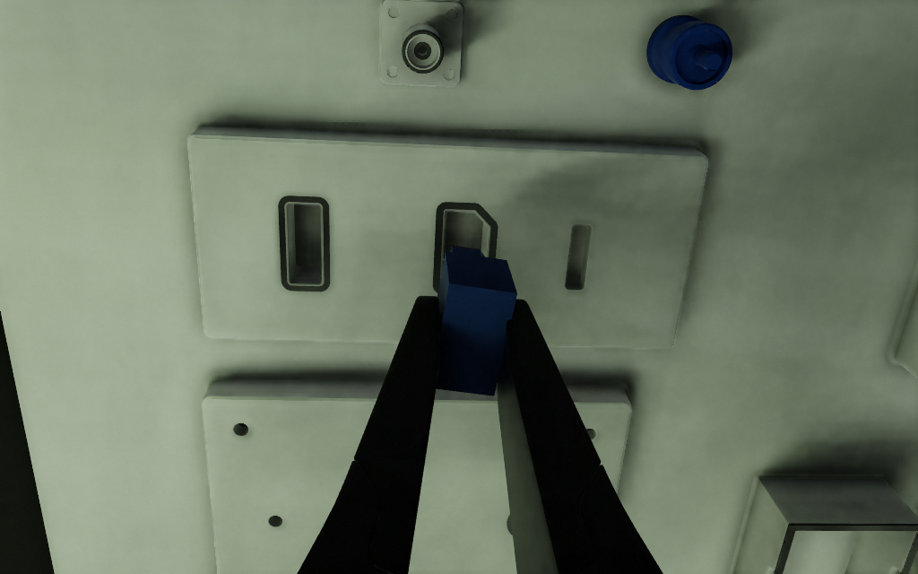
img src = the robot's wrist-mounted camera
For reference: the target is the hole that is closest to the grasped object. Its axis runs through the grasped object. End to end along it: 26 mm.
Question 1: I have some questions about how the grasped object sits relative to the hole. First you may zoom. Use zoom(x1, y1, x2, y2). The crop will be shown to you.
zoom(350, 140, 580, 370)
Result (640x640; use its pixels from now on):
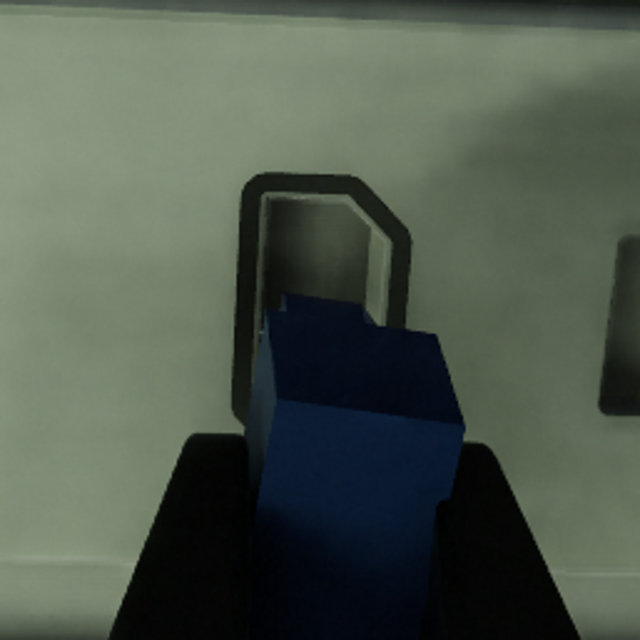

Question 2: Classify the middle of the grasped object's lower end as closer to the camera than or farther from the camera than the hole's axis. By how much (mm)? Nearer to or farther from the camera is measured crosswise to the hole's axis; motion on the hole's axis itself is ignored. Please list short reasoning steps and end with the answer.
Leading end at [316, 401], hole at [321, 305]
Gap along the axis ≈ 19.0 mm
Pushed straight in, it lands at [301, 311]
Its miss has a component of 1.9 px farther from the camera
Scale that way ≈ 11.07 px/mm
Offset = 1.9 / 11.07 = 0.2 mm
So: 0.2 mm farther

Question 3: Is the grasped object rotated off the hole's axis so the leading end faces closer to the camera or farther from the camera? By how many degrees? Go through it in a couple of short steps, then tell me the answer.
If it were straight, the grasped object would be seen about 24° from end-on
It's seen about 23° from end-on
Its tail end leans 24 - 23 = 1° closer to the camera, so its leading end points farther from the camera
So: 1° farther

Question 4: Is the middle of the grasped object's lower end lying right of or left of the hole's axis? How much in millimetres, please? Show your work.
Leading end at [316, 401], hole at [321, 305]
Gap along the axis ≈ 19.0 mm
Pushed straight in, it lands at [301, 311]
Its miss has a component of 20.9 px left
Scale that way ≈ 11.88 px/mm
Offset = 20.9 / 11.88 = 1.8 mm
So: 1.8 mm left

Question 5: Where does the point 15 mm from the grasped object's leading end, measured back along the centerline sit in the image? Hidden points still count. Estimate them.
[329, 486]

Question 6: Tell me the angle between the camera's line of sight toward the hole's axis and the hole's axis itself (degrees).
21

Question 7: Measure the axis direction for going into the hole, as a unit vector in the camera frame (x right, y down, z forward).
[-0.06, -0.40, 0.91]

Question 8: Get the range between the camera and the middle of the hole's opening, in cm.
17.7 cm

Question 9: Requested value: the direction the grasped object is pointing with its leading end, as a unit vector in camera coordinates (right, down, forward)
[-0.06, -0.40, 0.92]

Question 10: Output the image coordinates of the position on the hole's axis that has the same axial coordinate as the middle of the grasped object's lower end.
[338, 395]
